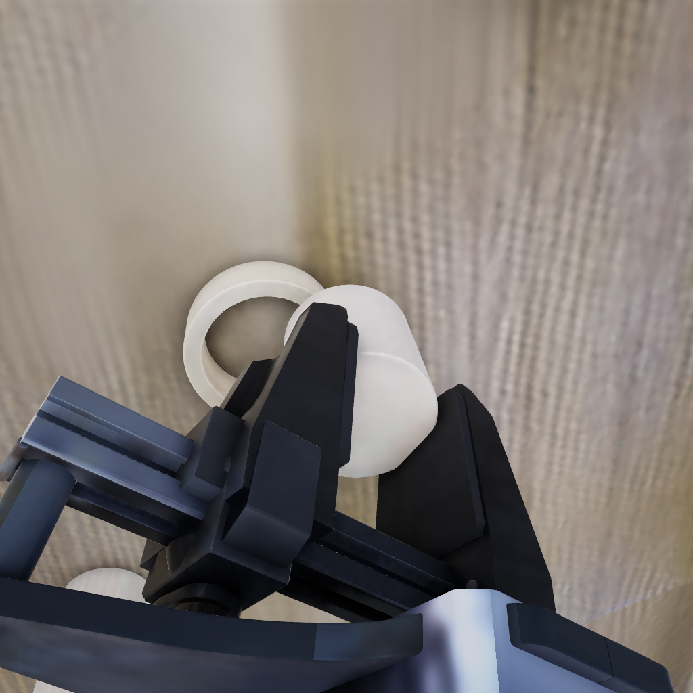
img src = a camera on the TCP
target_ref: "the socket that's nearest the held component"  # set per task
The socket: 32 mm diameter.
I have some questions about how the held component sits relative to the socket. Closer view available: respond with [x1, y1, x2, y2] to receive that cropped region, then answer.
[170, 200, 560, 590]
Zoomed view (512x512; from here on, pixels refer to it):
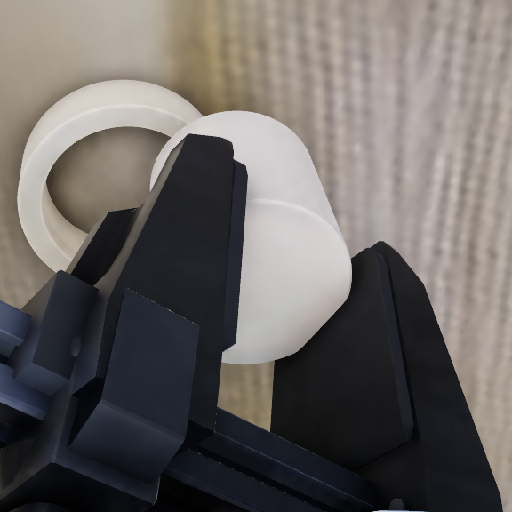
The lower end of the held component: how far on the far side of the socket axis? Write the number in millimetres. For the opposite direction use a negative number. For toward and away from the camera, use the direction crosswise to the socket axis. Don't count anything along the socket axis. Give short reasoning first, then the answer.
Leading end at (232, 186), socket at (127, 205)
Gap along the axis ≈ 15.1 mm
Pushed straight in, it lands at (220, 152)
Its miss has a component of 30.7 px towards the camera
Scale that way ≈ 4.61 px/mm
Offset = 30.7 / 4.61 = 6.7 mm
So: -6.7
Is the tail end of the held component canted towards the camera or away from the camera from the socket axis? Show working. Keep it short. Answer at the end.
If it were straight, the held component would be seen about 28° from end-on
It's seen about 29° from end-on
Its tail end leans 29 - 28 = 1° away from the camera, so its leading end points towards the camera
So: Away
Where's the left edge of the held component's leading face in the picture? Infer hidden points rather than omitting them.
(151, 202)
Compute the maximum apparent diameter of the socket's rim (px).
169 px
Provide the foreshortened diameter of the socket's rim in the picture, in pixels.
148 px
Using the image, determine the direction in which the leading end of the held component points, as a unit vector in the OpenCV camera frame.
[-0.10, -0.48, 0.87]
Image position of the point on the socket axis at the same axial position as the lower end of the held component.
(131, 243)
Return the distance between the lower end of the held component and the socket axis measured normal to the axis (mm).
21.0 mm
